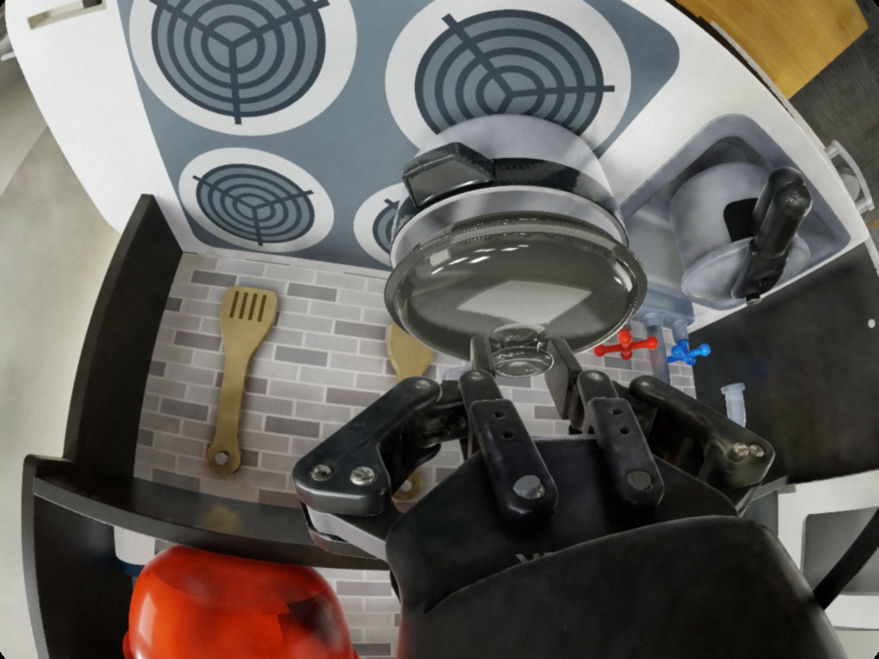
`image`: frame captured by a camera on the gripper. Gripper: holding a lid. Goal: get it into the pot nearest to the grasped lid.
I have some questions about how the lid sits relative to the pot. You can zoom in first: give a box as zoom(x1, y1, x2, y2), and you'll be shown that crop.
zoom(350, 60, 840, 550)
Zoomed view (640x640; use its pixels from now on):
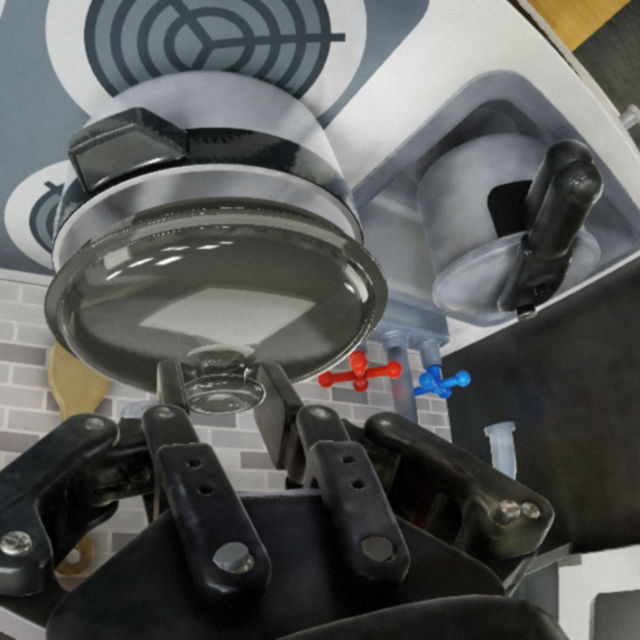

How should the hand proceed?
Tilt the lid's back end 4 degrees away from the camera, pivoting on its leading end. Move the lid 1.9 mm left and 8.4 mm away from the camera. Then slide it straight in.
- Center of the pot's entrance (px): (209, 271)
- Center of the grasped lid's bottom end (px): (215, 301)
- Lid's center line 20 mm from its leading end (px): (219, 351)
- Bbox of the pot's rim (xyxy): [61, 171, 355, 330]
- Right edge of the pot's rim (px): (352, 265)
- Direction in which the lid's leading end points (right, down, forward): [0.04, -0.90, 0.43]
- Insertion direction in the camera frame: [0.03, -0.93, 0.36]
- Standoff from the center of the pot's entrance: 18.0 mm
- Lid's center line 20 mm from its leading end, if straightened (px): (218, 352)
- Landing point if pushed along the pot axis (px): (213, 259)
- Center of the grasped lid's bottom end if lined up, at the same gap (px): (211, 311)
